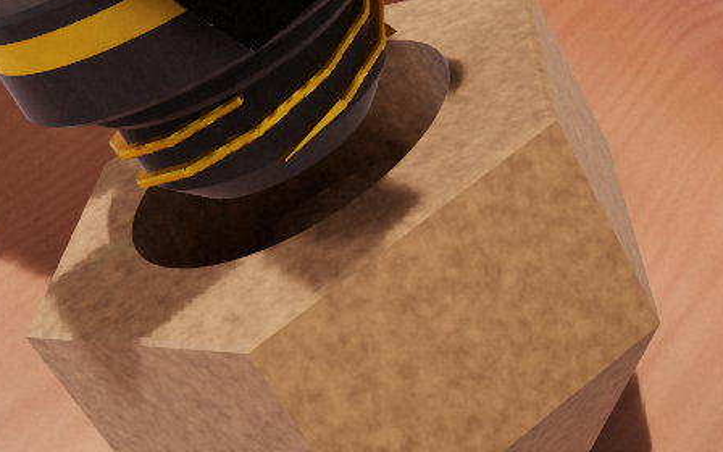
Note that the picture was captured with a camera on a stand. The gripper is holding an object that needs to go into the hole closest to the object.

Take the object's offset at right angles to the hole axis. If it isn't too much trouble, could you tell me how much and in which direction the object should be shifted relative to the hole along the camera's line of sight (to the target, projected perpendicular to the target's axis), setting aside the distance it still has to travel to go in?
15.7 mm away from the camera
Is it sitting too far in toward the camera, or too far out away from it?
Too far in toward the camera
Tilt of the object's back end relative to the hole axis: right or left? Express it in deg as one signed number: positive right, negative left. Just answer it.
+1.2
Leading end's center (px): (281, 133)
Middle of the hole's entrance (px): (286, 144)
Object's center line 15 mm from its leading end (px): (226, 39)
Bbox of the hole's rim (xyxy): [131, 39, 449, 268]
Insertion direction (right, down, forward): [0.48, 0.81, 0.34]
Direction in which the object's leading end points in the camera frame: [0.46, 0.82, 0.35]
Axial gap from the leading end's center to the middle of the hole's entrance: 8.5 mm
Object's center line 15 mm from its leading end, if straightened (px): (224, 40)
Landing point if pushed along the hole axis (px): (312, 183)
